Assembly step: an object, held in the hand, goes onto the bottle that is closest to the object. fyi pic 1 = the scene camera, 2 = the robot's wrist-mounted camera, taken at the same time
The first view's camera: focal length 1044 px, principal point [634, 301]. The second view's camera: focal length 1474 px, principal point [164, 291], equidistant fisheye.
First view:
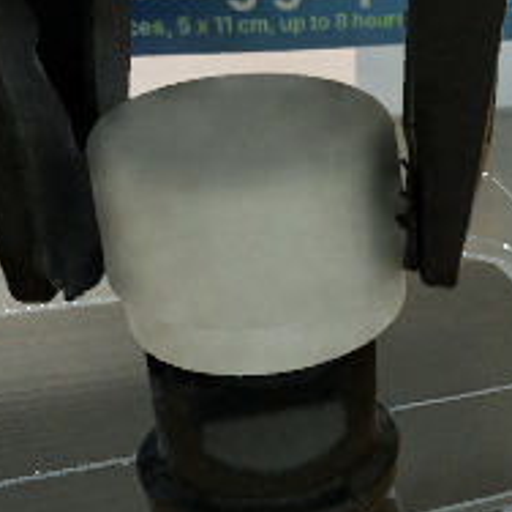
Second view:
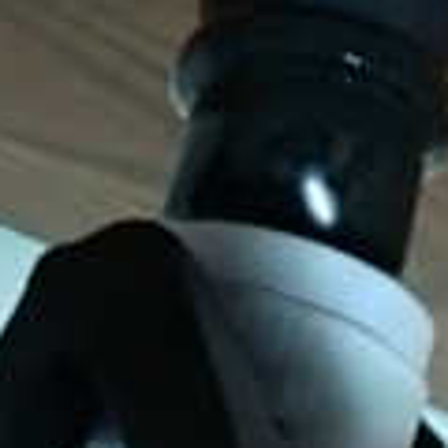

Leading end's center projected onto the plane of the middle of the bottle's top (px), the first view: [274, 327]
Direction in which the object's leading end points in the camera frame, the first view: [-0.05, 0.85, 0.52]

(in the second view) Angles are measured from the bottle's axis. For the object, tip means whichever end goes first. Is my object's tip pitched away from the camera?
Yes.
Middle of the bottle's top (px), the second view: [279, 255]
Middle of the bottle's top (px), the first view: [263, 334]
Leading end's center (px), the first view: [272, 300]
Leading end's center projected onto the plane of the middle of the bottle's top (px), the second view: [295, 258]

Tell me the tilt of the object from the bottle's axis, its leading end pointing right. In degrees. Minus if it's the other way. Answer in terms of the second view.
+4

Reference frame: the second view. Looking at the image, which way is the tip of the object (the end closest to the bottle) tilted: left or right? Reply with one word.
right
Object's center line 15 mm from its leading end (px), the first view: [252, 175]

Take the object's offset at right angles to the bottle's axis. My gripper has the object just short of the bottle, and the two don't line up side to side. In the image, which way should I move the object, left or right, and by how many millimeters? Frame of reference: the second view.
Left, 1.6 mm

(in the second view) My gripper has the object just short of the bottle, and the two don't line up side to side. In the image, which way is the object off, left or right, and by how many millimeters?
Right, 1.6 mm
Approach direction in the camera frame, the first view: [-0.11, 0.86, 0.49]
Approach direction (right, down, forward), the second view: [0.25, -0.92, 0.31]
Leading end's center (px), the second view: [287, 292]
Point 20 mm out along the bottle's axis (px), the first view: [250, 165]
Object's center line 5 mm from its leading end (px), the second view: [272, 340]

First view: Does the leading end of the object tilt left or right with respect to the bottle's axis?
Right
